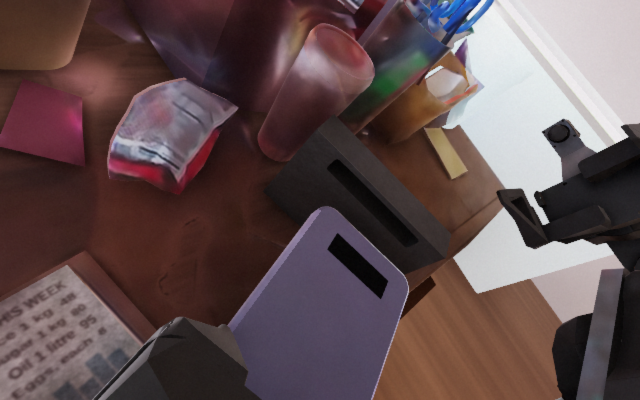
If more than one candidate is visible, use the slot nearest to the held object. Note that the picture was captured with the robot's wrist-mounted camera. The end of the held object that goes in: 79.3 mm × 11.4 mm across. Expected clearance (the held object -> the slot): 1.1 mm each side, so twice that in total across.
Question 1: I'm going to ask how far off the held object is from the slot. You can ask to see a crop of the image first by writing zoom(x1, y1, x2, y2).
zoom(150, 10, 540, 400)
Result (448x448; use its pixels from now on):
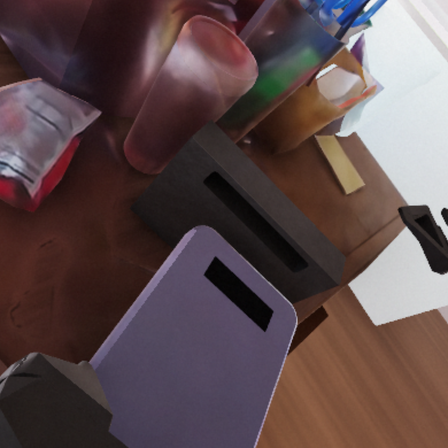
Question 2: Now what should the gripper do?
Tilt the held object's rear end 5 degrees nearer to the camera, pivoting on its leading end. Move the held object 8.0 mm to the left and 8.9 mm nearer to the camera. Then push it straight in.
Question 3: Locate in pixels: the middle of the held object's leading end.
(247, 268)
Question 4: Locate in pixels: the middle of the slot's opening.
(256, 223)
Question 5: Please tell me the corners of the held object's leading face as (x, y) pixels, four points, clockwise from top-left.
(199, 230), (209, 223), (296, 306), (282, 310)
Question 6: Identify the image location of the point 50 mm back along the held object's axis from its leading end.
(209, 342)
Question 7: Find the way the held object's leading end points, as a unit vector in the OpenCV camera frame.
[0.46, -0.60, 0.65]
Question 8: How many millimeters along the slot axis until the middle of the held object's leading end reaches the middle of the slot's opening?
27.7 mm
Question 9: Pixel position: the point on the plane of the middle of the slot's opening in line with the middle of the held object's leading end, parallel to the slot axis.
(262, 239)
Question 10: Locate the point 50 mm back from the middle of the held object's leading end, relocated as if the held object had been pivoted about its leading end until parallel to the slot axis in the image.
(211, 339)
